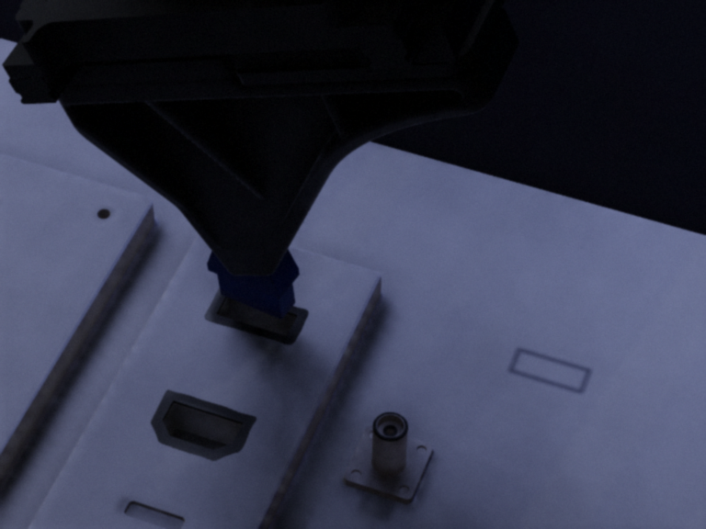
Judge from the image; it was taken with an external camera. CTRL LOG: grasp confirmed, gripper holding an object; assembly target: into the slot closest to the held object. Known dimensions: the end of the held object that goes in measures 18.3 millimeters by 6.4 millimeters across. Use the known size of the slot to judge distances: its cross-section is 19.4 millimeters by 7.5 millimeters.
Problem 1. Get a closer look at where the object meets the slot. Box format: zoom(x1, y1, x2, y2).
zoom(180, 220, 340, 380)
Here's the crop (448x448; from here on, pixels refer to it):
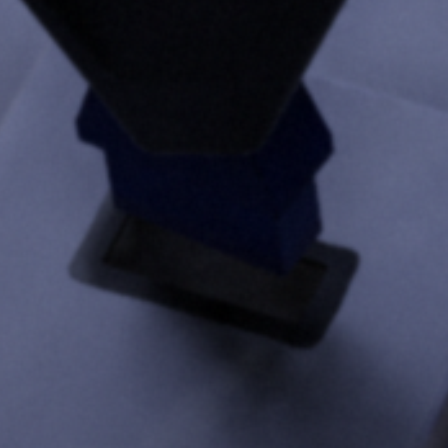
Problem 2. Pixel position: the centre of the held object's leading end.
[217, 218]
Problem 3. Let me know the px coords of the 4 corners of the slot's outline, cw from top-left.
[132, 203], [330, 264], [298, 325], [99, 263]
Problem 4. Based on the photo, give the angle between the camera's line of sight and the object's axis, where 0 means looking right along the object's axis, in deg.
43
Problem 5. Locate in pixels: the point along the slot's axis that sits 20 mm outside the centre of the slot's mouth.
[208, 120]
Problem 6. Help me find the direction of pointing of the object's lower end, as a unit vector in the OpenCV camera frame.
[0.07, 0.68, 0.73]
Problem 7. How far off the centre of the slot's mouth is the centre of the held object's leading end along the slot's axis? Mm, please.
7 mm
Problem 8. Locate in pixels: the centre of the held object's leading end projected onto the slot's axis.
[212, 214]
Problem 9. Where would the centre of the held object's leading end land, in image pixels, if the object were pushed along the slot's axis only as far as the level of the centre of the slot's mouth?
[220, 268]
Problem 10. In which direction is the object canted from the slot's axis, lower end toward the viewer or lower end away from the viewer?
toward
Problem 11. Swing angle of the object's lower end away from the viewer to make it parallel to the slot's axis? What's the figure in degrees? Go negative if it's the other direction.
3
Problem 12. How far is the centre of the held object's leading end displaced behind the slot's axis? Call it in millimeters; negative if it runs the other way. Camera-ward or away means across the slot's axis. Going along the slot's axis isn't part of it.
-1
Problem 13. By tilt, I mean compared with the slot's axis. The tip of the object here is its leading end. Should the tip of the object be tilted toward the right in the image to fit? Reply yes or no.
no
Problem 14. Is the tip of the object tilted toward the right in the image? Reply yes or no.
yes
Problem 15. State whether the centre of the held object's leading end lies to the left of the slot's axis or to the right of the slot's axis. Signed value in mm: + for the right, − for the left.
0
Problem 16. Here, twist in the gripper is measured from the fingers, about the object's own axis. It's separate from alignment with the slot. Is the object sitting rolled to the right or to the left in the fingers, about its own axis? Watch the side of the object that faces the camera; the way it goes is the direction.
left
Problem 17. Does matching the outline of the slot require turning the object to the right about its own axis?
yes
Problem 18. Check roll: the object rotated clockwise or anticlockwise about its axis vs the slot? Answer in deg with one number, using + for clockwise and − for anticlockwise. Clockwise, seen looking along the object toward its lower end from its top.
10
